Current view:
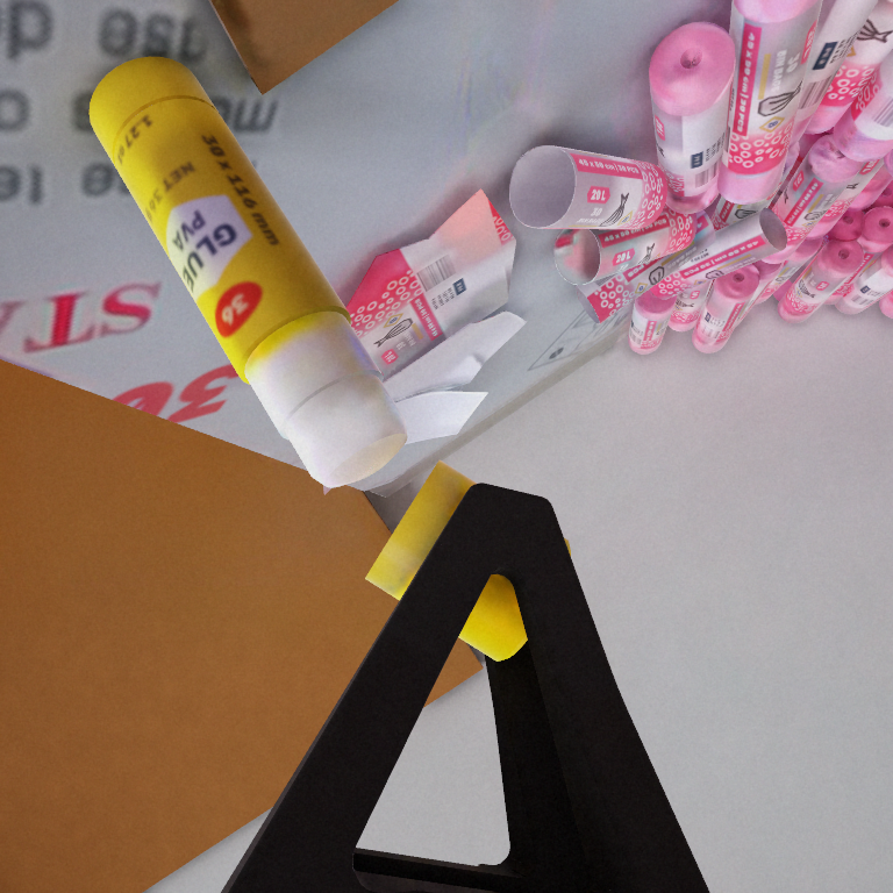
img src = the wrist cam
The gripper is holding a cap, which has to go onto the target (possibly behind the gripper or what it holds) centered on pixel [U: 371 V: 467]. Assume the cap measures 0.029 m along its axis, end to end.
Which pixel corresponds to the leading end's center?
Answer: (402, 518)
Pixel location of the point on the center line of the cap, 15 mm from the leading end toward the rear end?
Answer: (471, 561)
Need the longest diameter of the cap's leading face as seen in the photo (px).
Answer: 140
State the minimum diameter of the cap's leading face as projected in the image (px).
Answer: 1
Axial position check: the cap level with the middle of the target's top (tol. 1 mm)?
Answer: no
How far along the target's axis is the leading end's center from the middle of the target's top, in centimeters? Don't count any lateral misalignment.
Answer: 1.15 cm
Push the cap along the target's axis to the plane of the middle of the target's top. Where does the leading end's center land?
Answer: (370, 467)
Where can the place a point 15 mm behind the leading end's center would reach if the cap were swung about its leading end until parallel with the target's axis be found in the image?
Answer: (446, 587)
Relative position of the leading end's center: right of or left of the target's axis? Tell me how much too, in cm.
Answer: 0.01 cm left
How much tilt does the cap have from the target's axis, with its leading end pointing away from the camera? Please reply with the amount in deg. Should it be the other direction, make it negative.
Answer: -9
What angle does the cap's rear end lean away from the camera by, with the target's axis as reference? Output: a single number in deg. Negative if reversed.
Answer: 9
